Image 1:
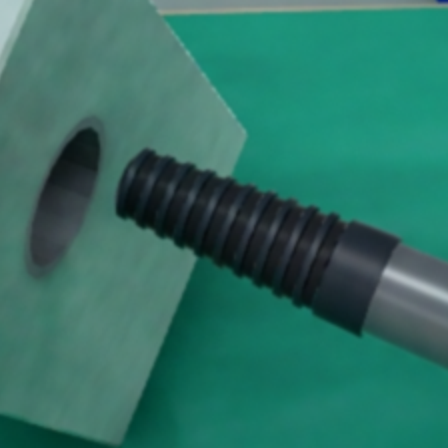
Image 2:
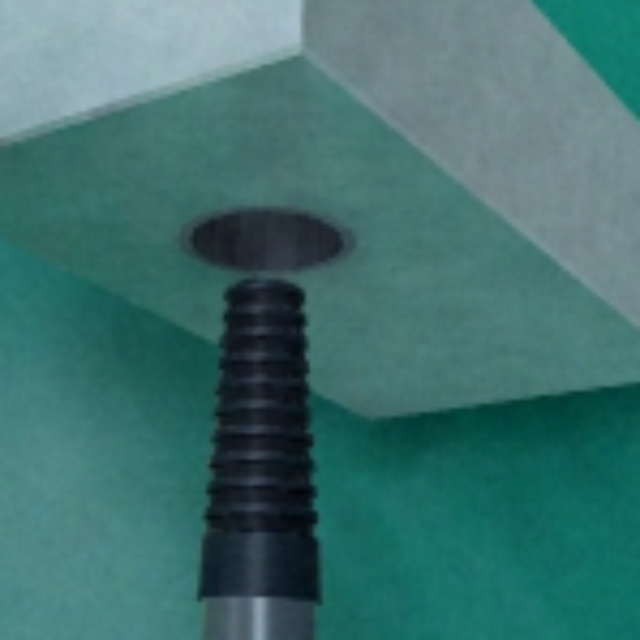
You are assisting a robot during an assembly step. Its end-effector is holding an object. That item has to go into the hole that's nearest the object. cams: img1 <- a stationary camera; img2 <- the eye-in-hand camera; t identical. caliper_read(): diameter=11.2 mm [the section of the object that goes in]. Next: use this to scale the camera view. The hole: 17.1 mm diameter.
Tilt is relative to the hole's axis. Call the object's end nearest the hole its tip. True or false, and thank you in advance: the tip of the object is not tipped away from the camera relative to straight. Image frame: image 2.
True
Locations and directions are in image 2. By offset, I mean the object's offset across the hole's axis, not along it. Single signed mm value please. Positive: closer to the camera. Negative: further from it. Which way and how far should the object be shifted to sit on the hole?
-6.8
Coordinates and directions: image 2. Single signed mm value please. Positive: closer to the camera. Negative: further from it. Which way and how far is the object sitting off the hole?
6.8
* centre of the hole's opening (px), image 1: (66, 197)
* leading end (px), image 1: (126, 179)
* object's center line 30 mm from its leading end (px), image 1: (373, 284)
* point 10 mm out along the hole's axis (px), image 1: (143, 226)
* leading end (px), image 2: (265, 285)
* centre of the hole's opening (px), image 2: (266, 242)
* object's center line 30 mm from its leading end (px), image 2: (259, 590)
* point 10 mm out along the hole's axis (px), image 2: (264, 328)
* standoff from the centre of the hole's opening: 7.7 mm
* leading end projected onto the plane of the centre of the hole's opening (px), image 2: (266, 217)
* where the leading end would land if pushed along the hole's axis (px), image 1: (65, 156)
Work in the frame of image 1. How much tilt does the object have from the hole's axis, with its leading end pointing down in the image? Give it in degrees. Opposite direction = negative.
-2
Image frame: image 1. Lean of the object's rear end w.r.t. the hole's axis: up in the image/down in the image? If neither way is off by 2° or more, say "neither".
down
